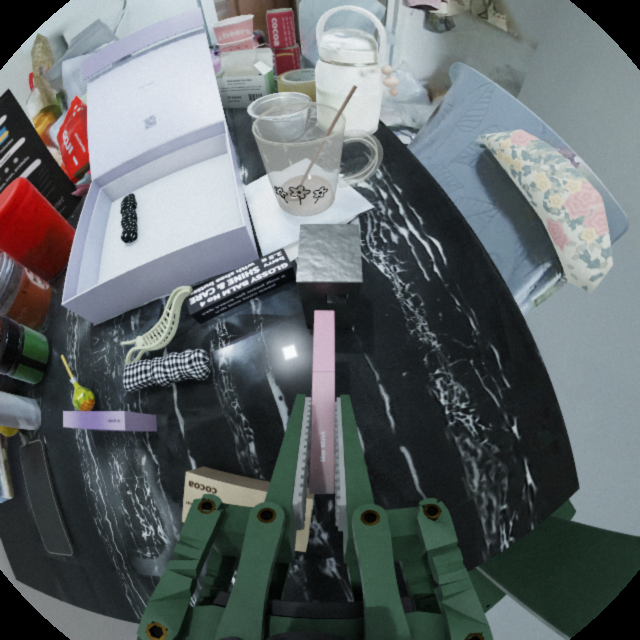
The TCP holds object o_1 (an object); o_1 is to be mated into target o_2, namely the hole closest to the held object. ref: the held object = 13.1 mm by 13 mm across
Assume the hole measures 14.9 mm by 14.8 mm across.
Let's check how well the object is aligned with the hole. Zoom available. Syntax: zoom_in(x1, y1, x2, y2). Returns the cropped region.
zoom_in(260, 270, 370, 380)
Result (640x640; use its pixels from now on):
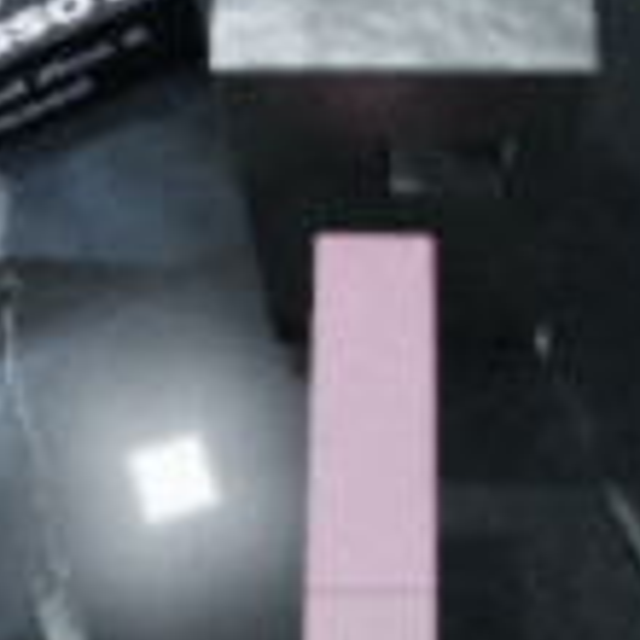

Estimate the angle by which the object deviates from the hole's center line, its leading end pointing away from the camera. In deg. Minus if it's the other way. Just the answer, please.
10

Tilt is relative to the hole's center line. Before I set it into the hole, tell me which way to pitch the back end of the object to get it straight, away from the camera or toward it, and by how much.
Away from the camera by 10°

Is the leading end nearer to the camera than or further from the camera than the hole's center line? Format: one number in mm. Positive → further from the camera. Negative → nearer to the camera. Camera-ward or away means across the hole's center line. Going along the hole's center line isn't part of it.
0

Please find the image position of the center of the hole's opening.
(445, 167)

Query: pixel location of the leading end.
(373, 263)

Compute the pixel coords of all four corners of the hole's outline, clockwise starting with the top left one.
(381, 139), (512, 140), (505, 193), (383, 192)

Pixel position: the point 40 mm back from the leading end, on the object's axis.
(370, 590)

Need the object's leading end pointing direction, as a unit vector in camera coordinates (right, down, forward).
[0.02, -0.85, 0.52]

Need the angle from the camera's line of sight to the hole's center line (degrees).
65°

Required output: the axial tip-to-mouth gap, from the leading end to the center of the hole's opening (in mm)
12 mm

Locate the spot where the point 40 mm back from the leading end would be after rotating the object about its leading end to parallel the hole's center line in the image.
(368, 608)

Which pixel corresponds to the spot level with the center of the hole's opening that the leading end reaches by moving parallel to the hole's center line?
(375, 165)
